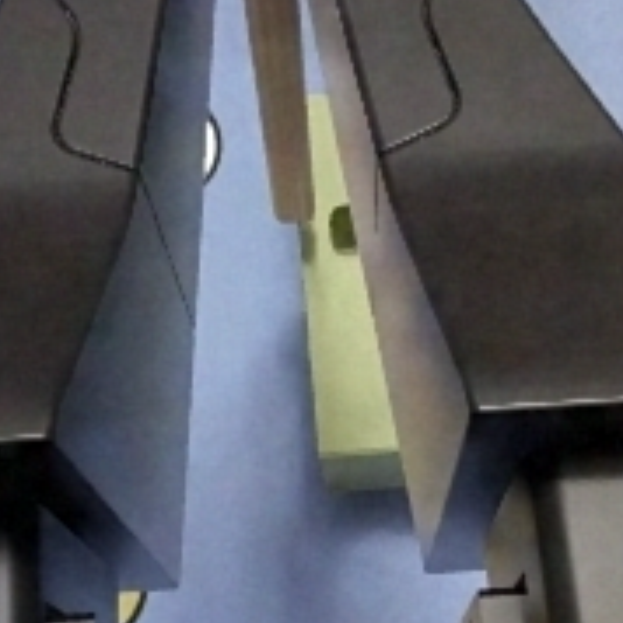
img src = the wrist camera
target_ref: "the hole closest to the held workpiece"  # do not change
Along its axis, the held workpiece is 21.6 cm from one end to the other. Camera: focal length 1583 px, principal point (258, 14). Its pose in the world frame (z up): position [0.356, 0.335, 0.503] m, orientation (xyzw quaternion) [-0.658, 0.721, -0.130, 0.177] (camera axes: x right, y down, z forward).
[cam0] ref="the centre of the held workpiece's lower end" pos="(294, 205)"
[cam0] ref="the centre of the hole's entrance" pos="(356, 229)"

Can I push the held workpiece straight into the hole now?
No. Tilt the held workpiece's top 2° nearer to the camera, pivoting on its lower end. Move the held workpiece 0.90 cm to the right and 0.18 cm nearer to the camera. Then push it straight in.
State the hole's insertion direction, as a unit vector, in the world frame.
[0.00, 0.00, -1.00]
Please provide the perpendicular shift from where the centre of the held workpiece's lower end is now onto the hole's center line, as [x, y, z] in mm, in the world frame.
[-1.3, -9.0, 0.0]
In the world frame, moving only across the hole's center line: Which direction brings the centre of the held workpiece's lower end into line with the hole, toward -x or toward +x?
-x
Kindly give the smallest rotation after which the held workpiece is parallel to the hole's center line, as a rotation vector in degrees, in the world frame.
[-2, -2, 0]
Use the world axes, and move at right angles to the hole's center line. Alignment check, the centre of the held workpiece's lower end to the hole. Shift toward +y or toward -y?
-y
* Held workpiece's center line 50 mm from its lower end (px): (278, 61)
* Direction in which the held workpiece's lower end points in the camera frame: [0.06, 0.46, 0.89]
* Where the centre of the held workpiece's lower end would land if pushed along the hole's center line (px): (298, 227)
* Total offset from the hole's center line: 0.91 cm
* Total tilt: 3°
